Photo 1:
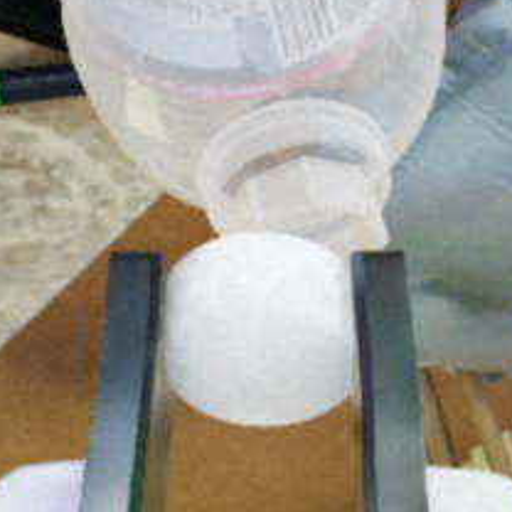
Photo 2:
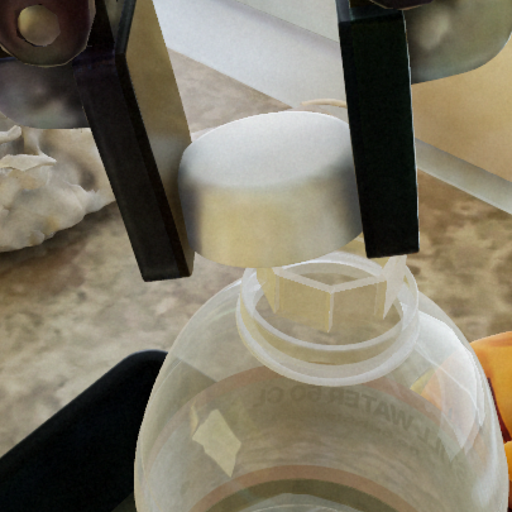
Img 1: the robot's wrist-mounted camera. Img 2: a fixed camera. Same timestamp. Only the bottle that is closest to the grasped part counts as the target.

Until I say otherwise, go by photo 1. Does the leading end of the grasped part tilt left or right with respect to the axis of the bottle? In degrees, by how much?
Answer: right, 8°

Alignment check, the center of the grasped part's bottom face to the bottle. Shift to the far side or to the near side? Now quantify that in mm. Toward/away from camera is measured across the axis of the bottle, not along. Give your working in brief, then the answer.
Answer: Photo 1: leading end at (262, 303), bottle at (311, 250)
Photo 2: leading end at (278, 217), bottle at (331, 241)
Let g be the gap along the axis, d the offset away from photo 1's camera, and s the offset to the right in photo 1
s ≈ -7.9 mm
In photo 1 it looks 5.3 mm out along the axis: 0.83 g + 0.56 d + 0.02 s = 5.3
In photo 2 it looks 3.0 mm out along the axis: 0.77 g - 0.63 d + 0.1 s = 3.0
Solving: g = 5.8 mm, d = 1.1 mm
=> near side, 1.1 mm

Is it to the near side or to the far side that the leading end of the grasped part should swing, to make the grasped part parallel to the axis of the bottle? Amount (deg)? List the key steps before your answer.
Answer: Leading end at (262, 303)
10 mm back along its center line: (260, 364)
If it were straight, that would be at (274, 370)
The difference has a component of 6.9 px to the near side
At about 3.89 px/mm, that's 6.9 / 3.89 = 1.8 mm
Its back end leans asin(1.8 / 10) = 10° that way, so its leading end points to the far side
=> near side, 10°

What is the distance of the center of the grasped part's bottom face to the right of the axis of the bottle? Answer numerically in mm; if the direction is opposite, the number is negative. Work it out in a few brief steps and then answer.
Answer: Leading end at (262, 303), bottle at (311, 250)
Gap along the axis ≈ 5.9 mm
Pushed straight on, it lands at (255, 266)
Its miss has a component of 57.9 px left
Scale that way ≈ 7.34 px/mm
Offset = 57.9 / 7.34 = 7.9 mm
=> -7.9
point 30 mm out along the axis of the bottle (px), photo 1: (359, 462)
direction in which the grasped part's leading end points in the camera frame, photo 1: [0.04, -0.62, 0.78]
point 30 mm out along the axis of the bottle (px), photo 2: (343, 59)
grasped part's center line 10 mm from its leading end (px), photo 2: (267, 153)
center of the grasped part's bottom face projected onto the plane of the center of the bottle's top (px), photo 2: (277, 248)

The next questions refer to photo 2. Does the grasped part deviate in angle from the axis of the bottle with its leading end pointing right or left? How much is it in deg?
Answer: right, 10°

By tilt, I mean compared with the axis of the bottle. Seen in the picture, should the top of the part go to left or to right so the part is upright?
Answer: right

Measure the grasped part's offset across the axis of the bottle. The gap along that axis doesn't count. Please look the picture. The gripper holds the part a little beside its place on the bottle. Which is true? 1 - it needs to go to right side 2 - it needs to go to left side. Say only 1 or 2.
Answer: 1

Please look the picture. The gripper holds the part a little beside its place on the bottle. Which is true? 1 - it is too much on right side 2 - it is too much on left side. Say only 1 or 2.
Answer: 2
